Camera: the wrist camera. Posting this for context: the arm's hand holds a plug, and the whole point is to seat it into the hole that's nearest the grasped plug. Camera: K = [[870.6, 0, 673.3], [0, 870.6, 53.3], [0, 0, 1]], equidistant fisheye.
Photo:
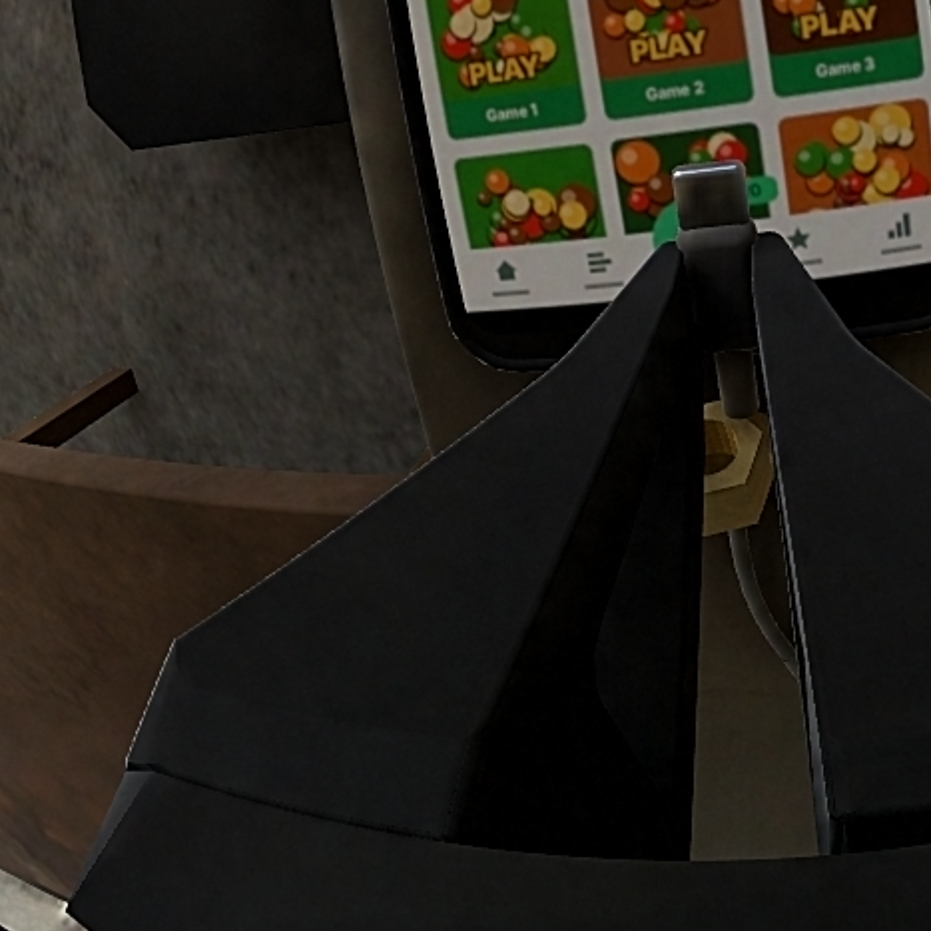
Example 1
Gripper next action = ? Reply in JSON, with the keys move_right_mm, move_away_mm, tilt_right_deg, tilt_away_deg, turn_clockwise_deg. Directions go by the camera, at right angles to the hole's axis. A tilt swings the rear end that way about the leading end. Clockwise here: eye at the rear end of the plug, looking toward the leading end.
{"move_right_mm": -5.9, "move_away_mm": -3.2, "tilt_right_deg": -5, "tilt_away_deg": -14, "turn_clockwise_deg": 0}
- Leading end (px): [740, 406]
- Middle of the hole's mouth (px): [705, 447]
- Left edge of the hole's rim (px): [674, 455]
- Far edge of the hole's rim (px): [698, 420]
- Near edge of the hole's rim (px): [713, 474]
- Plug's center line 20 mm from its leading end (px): [724, 289]
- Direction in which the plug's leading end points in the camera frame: [0.14, 0.92, 0.37]
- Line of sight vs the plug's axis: 45°
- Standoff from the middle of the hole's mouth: 2.2 mm
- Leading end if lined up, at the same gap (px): [703, 439]
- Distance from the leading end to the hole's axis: 6.7 mm
